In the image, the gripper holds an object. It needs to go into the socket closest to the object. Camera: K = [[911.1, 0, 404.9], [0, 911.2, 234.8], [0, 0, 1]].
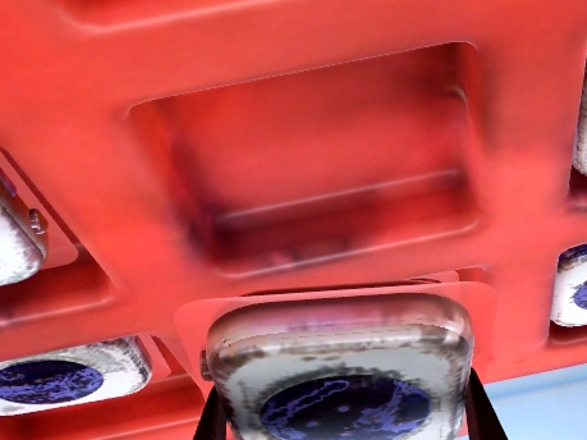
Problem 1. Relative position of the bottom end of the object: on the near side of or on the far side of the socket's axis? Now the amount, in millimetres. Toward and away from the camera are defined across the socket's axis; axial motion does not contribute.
far side, 0.2 mm
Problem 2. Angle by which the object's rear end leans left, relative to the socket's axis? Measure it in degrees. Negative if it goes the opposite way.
5.9
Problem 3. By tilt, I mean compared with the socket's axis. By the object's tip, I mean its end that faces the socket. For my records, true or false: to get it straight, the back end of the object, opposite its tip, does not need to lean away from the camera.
False
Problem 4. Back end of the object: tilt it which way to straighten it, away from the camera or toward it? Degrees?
Away from the camera, 6.0°
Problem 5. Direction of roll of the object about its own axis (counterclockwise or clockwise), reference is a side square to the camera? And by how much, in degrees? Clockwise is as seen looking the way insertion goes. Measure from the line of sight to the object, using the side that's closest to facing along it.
counterclockwise, 1.3°
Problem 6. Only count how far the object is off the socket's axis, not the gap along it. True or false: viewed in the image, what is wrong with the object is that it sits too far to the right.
False
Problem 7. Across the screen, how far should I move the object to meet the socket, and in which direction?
2.6 mm to the right
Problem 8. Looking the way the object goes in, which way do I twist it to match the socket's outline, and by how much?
Counterclockwise, 5.6°
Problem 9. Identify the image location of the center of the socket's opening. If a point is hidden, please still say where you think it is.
(328, 177)
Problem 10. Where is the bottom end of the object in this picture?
(343, 356)
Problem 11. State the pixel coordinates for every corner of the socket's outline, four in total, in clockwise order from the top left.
(106, 111), (489, 34), (488, 225), (209, 283)
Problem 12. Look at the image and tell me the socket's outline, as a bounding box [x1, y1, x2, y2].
[106, 34, 489, 283]
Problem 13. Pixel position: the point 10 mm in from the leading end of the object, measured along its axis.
(346, 414)
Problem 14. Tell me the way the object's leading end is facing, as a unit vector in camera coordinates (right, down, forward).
[-0.09, -0.81, 0.59]
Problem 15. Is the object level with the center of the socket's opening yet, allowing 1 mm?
no
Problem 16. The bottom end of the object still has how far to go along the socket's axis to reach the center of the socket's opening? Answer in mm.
34.0 mm
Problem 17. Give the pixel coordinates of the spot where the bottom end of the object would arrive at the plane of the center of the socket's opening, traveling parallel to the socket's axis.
(313, 180)
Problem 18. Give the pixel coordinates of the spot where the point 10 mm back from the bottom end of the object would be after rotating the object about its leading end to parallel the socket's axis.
(354, 416)
